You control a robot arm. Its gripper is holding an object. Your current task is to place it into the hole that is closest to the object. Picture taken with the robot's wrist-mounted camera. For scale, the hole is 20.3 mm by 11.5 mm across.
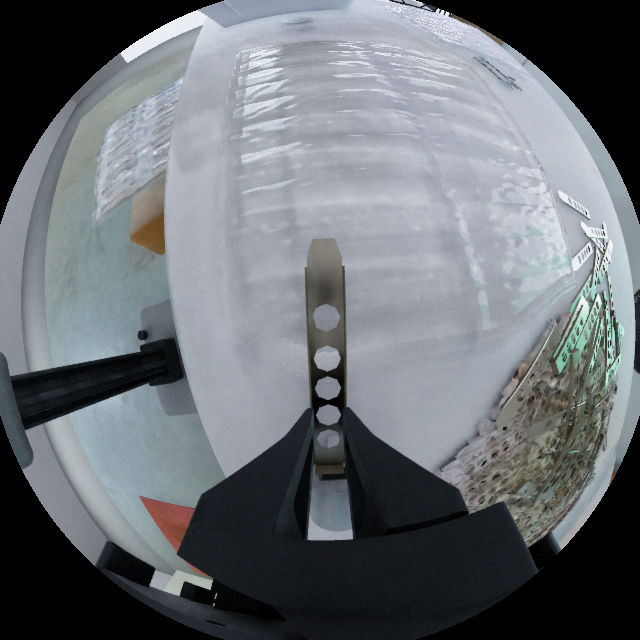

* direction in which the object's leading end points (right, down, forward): [0.03, 0.99, 0.13]
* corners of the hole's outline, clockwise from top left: (320, 468), (354, 466), (357, 477), (320, 480)
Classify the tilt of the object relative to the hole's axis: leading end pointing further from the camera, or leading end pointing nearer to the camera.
further
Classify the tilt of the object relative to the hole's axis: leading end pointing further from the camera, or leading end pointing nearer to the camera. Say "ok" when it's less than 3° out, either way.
further
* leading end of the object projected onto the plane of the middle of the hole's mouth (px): (329, 476)
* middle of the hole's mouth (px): (338, 473)
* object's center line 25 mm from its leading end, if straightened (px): (328, 431)
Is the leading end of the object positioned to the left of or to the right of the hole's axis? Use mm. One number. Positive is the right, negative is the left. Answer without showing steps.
-4.9
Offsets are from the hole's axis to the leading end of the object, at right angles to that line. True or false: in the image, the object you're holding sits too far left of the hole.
True
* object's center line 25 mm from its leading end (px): (328, 434)
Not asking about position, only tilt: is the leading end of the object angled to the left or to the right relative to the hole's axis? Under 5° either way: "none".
none
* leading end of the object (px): (329, 469)
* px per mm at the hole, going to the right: 1.7
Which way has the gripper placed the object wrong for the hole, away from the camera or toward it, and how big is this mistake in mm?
Toward the camera, 3.1 mm.
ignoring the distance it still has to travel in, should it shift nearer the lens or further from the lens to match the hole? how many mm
further from the lens, 3.1 mm
